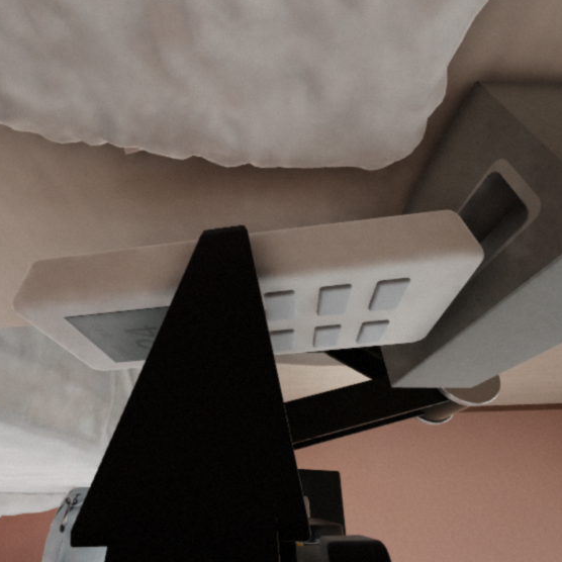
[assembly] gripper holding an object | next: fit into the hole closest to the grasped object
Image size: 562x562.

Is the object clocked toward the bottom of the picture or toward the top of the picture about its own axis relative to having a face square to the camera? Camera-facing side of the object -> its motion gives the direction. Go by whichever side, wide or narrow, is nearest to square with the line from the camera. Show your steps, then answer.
Across its leading end, its midline runs from [430, 264] to [453, 305]
Square to the camera, that would run from [438, 257] to [444, 310]
So it's rolled about 36° toward the top of the picture
Answer: up
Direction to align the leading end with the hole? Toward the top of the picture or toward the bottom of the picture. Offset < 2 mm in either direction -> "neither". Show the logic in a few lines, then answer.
Leading end at [441, 283], hole at [453, 256]
Gap along the axis ≈ 3.9 mm
Pushed straight in, it lands at [452, 284]
Its miss has a component of 27.3 px toward the bottom of the picture
Scale that way ≈ 2.98 px/mm
Offset = 27.3 / 2.98 = 9.2 mm
Answer: up
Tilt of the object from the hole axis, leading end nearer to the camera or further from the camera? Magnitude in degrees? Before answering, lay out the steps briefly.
If it were straight, the object would be seen about 56° from end-on
It's seen about 61° from end-on
Its back end leans 61 - 56 = 5° further from the camera, so its leading end points nearer to the camera
Answer: nearer, 5°
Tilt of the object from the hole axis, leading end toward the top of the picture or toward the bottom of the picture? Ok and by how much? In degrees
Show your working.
Leading end at [441, 283]
50 mm back along its center line: [293, 299]
If it were straight, that would be at [294, 281]
The difference has a component of 18.3 px toward the bottom of the picture
At about 2.91 px/mm, that's 18.3 / 2.91 = 6.3 mm
Its back end leans asin(6.3 / 50) = 7° that way, so its leading end points toward the top of the picture
Answer: up, 7°
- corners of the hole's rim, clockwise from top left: [494, 166], [533, 214], [423, 322], [407, 280]
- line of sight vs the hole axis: 55°
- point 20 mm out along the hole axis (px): [394, 255]
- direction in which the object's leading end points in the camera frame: [0.99, -0.10, -0.07]
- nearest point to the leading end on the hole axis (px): [442, 256]
